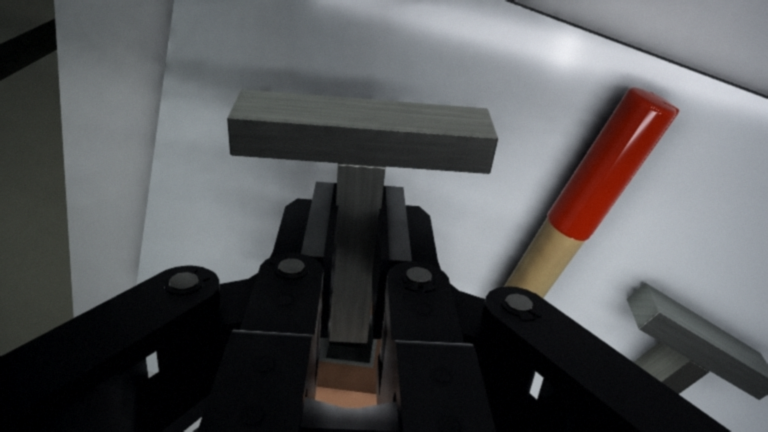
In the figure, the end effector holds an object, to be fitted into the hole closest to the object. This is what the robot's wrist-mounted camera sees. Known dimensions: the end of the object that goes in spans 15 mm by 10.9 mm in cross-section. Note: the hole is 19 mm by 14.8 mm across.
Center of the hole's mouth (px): (348, 337)
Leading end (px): (349, 323)
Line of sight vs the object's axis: 43°
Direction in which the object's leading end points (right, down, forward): [-0.09, 0.80, 0.59]
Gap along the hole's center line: 5.6 mm
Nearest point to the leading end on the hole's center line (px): (349, 323)
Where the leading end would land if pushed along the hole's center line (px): (348, 337)
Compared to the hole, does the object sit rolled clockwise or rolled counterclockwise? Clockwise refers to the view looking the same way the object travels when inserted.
Counterclockwise
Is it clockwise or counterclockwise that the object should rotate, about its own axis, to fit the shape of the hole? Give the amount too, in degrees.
Clockwise, 6°
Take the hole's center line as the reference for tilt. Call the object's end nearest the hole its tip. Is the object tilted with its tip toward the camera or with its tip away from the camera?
It's tilted 4° with its tip away from the camera.
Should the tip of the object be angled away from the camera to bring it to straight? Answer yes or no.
no
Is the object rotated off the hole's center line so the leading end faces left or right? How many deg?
Left, 1°
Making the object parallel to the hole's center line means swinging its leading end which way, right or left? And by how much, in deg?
Right, 1°
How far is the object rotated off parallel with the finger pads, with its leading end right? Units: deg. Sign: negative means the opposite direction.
0
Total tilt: 4°
